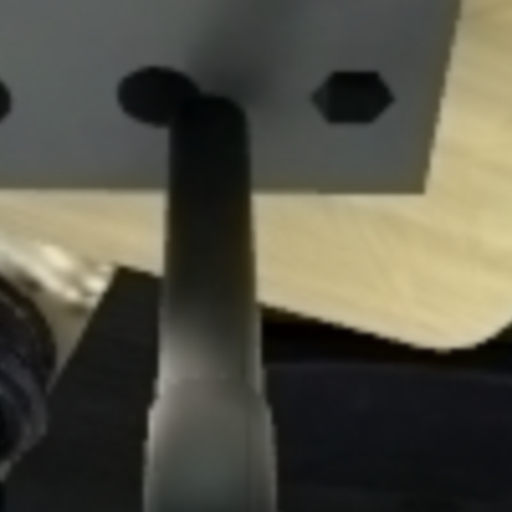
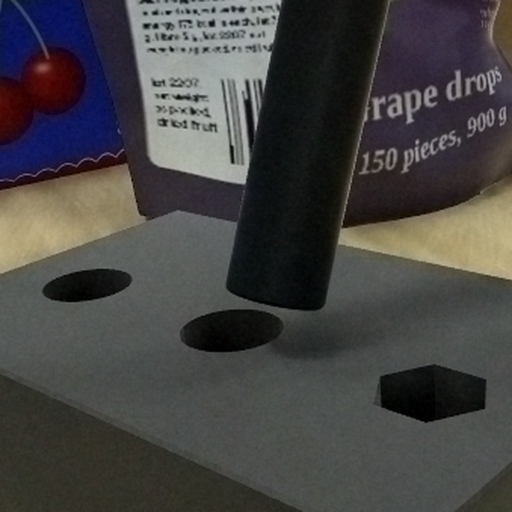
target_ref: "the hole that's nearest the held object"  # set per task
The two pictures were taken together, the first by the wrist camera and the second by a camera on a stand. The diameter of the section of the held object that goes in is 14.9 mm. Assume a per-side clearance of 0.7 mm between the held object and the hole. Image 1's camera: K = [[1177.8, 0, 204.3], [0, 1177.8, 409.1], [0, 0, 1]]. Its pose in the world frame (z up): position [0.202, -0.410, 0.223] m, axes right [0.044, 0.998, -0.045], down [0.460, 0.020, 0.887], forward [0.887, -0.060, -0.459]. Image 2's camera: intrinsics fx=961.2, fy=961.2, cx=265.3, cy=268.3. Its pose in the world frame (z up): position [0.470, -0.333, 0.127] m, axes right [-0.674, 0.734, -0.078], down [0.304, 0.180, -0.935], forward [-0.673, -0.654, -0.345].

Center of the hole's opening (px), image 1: (159, 97)
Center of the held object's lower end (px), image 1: (209, 128)
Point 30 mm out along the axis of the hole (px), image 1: (148, 225)
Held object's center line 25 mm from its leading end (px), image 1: (209, 201)
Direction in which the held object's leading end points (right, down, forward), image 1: [0.00, -0.68, 0.74]
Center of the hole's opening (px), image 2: (231, 329)
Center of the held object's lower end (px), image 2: (274, 298)
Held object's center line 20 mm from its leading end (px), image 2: (301, 164)
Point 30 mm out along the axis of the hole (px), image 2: (213, 141)
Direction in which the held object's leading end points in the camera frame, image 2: [-0.20, 0.97, 0.13]
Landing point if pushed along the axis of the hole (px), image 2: (277, 344)
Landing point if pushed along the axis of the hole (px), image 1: (210, 98)
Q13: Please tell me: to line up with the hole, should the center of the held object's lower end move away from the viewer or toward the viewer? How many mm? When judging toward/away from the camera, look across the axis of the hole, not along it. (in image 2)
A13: 7 mm away
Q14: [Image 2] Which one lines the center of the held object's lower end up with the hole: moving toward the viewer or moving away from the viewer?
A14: Away
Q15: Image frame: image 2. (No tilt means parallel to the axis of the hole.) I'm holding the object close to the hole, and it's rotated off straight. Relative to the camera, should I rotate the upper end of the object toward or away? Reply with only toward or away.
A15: toward
